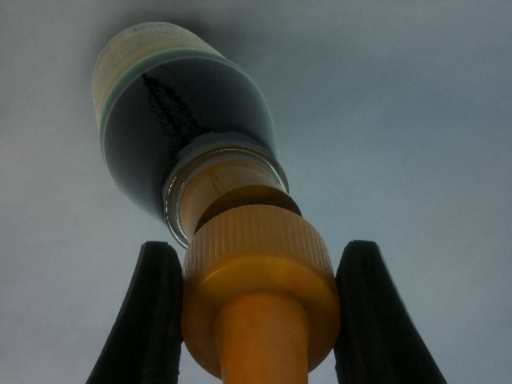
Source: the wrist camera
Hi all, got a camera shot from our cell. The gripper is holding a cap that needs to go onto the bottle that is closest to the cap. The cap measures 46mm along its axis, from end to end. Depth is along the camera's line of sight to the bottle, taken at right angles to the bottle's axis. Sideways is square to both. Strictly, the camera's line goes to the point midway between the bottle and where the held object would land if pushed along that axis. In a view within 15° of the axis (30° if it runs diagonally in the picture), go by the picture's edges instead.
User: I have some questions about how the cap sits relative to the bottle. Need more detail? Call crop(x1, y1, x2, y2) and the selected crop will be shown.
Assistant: crop(140, 104, 420, 384)
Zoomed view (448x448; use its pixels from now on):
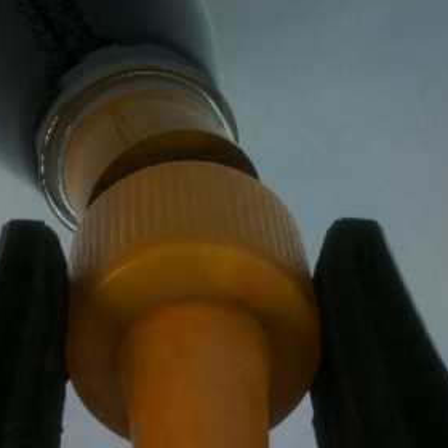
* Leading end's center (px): [187, 265]
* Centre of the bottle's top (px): [175, 215]
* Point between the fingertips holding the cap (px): [192, 262]
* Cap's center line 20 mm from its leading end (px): [194, 357]
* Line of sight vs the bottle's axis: 33°
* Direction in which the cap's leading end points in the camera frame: [-0.04, -0.39, 0.92]
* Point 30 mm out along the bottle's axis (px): [254, 344]
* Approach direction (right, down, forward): [-0.29, -0.39, 0.87]
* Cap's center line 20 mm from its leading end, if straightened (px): [238, 355]
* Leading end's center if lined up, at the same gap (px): [186, 232]
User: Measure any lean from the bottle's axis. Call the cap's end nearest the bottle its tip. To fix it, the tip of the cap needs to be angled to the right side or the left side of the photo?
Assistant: It needs to be angled to the left side.
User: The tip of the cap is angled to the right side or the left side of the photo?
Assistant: It is angled to the right side.
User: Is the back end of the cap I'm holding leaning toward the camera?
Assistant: Yes.
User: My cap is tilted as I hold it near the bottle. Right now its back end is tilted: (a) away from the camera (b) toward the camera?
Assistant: b
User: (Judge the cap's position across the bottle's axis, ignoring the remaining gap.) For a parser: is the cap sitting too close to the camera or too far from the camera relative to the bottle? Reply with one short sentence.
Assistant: It is too far from the camera.
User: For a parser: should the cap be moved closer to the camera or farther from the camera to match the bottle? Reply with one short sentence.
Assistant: It should be moved closer to the camera.
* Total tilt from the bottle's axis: 15°
